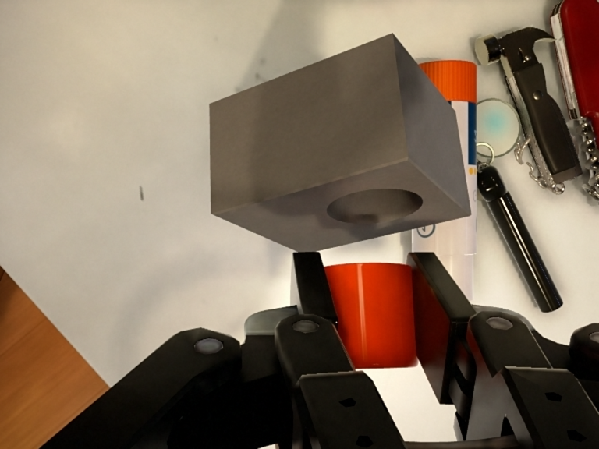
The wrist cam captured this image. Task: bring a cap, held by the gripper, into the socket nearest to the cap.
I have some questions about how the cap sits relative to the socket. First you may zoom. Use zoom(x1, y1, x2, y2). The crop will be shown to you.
zoom(140, 90, 470, 420)
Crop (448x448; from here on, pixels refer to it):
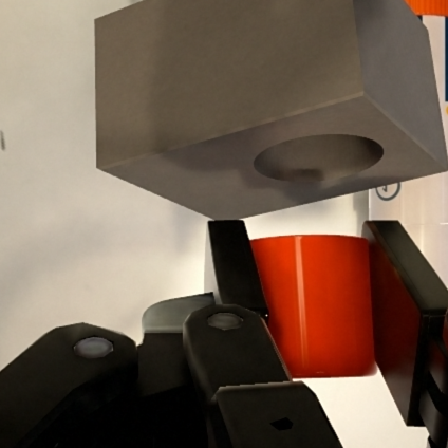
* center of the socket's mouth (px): [318, 159]
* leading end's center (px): [300, 244]
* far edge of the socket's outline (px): [319, 180]
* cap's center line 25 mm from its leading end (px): [306, 377]
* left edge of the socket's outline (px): [253, 165]
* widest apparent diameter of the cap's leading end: 141 px
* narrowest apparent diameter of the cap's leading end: 20 px
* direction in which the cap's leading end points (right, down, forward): [-0.03, -0.98, 0.21]
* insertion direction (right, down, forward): [-0.06, -0.94, 0.34]
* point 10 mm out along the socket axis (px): [322, 203]
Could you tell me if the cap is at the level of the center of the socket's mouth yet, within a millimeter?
no
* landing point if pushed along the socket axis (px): [290, 137]
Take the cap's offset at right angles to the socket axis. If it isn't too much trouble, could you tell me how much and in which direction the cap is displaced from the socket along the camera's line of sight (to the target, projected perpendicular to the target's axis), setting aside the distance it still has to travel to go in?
13.9 mm toward the camera
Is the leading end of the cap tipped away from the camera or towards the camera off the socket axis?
towards
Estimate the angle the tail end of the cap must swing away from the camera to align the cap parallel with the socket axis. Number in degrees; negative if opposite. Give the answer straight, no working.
-7
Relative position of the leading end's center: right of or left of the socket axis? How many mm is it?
left, 5.3 mm
